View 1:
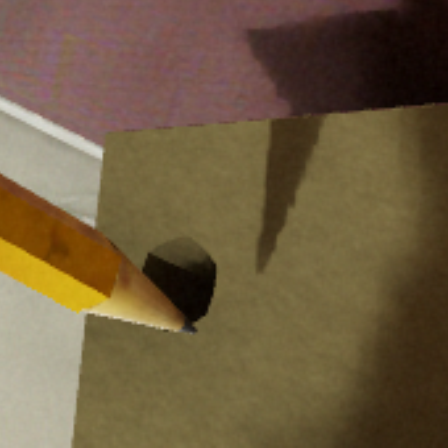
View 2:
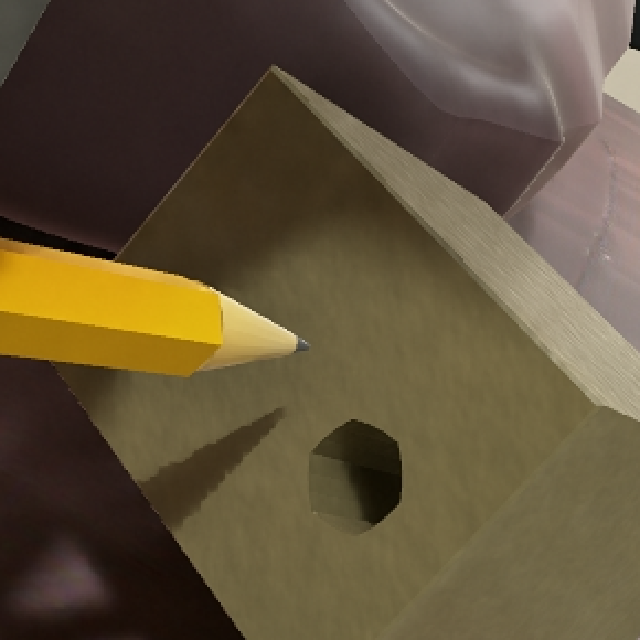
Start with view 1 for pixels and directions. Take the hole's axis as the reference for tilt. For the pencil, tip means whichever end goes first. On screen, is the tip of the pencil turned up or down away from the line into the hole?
down
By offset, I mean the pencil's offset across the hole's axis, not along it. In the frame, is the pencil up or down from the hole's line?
It's down from the line in the frame.
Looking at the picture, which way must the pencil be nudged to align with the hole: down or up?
Up
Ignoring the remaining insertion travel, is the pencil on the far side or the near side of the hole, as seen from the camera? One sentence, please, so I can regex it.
It is on the near side.
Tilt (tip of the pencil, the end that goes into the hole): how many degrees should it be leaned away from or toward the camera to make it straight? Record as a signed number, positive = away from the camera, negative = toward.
5°
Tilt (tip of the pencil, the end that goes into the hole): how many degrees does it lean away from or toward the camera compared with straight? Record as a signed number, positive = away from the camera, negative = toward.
-5°
